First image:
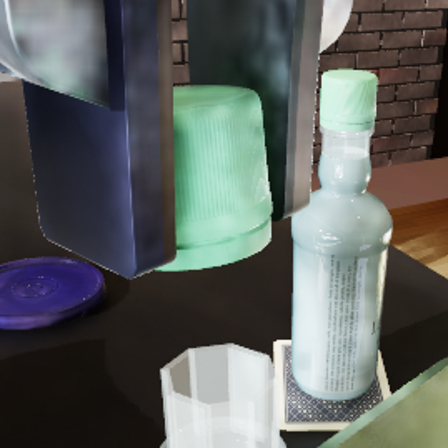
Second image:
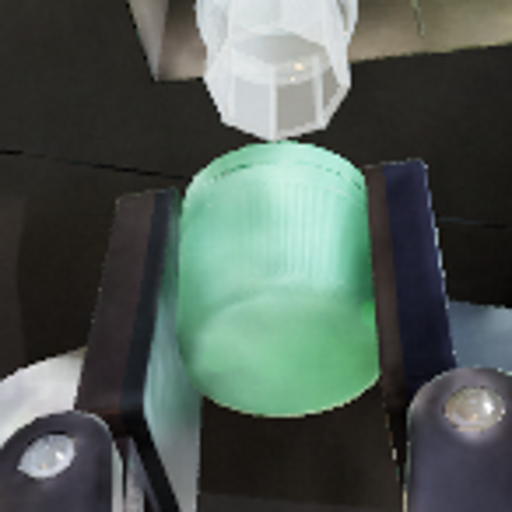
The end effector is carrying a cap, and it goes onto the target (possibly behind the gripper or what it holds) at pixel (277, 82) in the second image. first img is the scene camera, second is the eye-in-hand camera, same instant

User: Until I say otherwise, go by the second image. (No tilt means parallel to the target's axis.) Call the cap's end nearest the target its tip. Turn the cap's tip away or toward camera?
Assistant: away
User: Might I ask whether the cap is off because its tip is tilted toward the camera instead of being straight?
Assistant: Yes
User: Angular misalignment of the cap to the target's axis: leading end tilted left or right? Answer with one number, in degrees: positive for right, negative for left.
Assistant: -1.0
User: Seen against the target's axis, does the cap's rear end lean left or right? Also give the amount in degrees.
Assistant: Right, 1.0°
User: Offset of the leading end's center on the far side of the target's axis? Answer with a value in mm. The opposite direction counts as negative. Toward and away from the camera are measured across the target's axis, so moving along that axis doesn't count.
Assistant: 5.6
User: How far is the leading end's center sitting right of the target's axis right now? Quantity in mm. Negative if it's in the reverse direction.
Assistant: -0.1
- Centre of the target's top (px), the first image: (219, 374)
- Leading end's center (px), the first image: (194, 242)
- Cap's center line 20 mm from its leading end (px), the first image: (177, 115)
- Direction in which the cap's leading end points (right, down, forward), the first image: [0.06, 0.89, 0.44]
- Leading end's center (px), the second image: (278, 213)
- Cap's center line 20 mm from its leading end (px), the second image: (284, 337)
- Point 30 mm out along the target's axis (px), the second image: (280, 216)
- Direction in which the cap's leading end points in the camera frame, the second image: [-0.03, -0.64, 0.77]
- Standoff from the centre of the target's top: 22.5 mm
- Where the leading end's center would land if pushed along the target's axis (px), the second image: (277, 115)
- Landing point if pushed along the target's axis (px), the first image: (200, 360)
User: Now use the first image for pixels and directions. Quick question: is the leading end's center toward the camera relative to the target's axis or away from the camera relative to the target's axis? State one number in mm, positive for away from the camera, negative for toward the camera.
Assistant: 4.6
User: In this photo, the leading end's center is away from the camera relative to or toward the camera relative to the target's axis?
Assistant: Away
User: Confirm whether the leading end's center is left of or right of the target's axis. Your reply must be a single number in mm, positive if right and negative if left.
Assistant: -3.1
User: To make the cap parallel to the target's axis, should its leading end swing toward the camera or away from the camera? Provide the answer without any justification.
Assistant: Away
